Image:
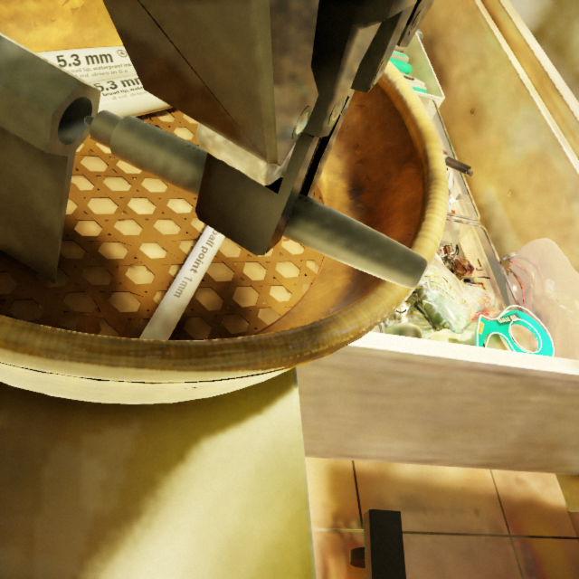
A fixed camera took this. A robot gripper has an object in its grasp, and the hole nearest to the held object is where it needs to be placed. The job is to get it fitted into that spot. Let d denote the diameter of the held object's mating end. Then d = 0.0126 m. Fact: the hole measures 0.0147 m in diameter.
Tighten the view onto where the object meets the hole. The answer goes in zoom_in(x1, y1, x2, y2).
zoom_in(40, 30, 260, 250)
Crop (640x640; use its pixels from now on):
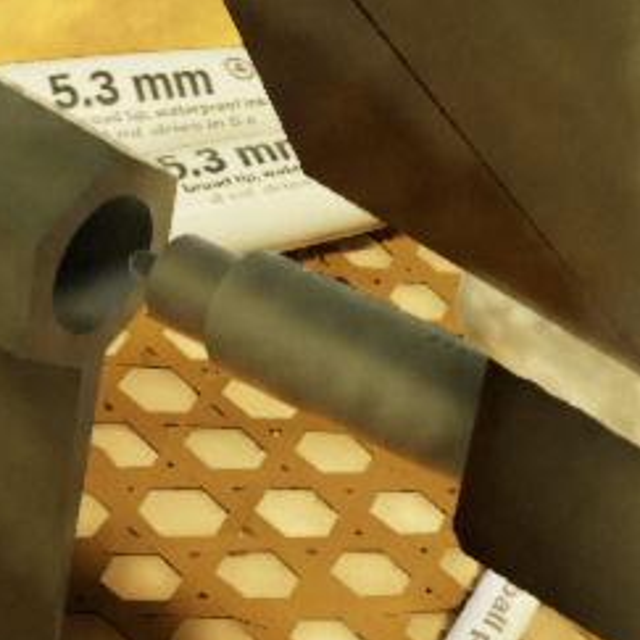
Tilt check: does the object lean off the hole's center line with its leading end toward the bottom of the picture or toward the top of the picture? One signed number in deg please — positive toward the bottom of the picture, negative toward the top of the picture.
3
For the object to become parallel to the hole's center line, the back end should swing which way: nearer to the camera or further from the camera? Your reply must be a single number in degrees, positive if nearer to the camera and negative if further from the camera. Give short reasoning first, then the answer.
If it were straight, the object would be seen about 63° from end-on
It's seen about 54° from end-on
Its back end leans 63 - 54 = 9° nearer to the camera, so its leading end points further from the camera
So: -9
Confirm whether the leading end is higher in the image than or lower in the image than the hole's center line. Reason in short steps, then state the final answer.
Leading end at [133, 259], hole at [103, 265]
Gap along the axis ≈ 3.0 mm
Pushed straight in, it lands at [105, 243]
Its miss has a component of 19.9 px toward the top of the picture
Scale that way ≈ 10.61 px/mm
Offset = 19.9 / 10.61 = 1.9 mm
So: Higher
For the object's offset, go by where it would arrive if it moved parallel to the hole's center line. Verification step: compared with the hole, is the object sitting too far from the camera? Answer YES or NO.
NO
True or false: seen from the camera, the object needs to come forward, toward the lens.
False
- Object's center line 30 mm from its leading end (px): [396, 385]
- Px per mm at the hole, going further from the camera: 5.4
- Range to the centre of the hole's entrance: 17.8 cm
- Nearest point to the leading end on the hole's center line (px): [130, 280]
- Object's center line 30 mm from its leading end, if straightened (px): [406, 414]
